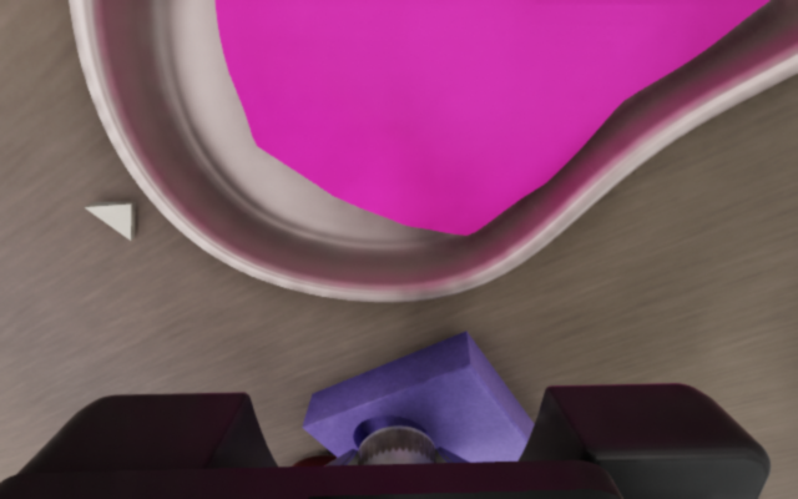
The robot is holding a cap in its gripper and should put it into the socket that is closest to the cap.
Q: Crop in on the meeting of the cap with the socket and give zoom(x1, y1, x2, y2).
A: zoom(340, 349, 490, 499)
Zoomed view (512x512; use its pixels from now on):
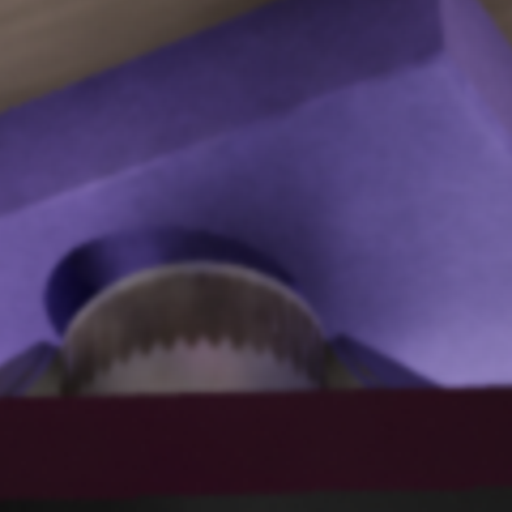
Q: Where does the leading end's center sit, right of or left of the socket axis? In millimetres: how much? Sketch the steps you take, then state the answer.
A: Leading end at [193, 361], socket at [175, 311]
Gap along the axis ≈ 5.9 mm
Pushed straight in, it lands at [197, 312]
Its miss has a component of 21.6 px right
Scale that way ≈ 8.61 px/mm
Offset = 21.6 / 8.61 = 2.5 mm
Answer: 2.5 mm right
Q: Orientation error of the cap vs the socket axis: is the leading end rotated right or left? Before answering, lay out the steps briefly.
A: Leading end at [193, 361]
10 mm back along its center line: [197, 443]
If it were straight, that would be at [187, 452]
The difference has a component of 8.9 px right
At about 9.46 px/mm, that's 8.9 / 9.46 = 0.9 mm
Its rear end leans asin(0.9 / 10) = 5° that way, so its leading end points left
Answer: Left
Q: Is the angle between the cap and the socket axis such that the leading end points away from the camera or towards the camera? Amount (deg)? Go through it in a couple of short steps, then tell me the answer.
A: Leading end at [193, 361]
10 mm back along its center line: [197, 443]
If it were straight, that would be at [187, 452]
The difference has a component of 8.7 px towards the camera
At about 5.11 px/mm, that's 8.7 / 5.11 = 1.7 mm
Its rear end leans asin(1.7 / 10) = 10° that way, so its leading end points away from the camera
Answer: 10° away
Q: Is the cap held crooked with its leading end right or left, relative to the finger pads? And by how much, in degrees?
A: Unclear from this view: somewhere between 6° left and 24° right. A closer look or another angle would help.
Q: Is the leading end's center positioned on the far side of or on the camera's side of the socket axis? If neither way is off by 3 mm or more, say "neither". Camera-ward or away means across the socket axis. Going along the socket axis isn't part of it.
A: neither
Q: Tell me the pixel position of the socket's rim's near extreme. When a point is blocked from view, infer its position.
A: [181, 228]
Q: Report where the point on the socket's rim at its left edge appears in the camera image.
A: [43, 298]
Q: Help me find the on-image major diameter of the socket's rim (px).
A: 265
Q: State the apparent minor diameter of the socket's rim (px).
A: 157
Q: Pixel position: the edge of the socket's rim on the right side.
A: [308, 323]
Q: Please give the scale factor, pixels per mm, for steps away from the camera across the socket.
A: 5.1
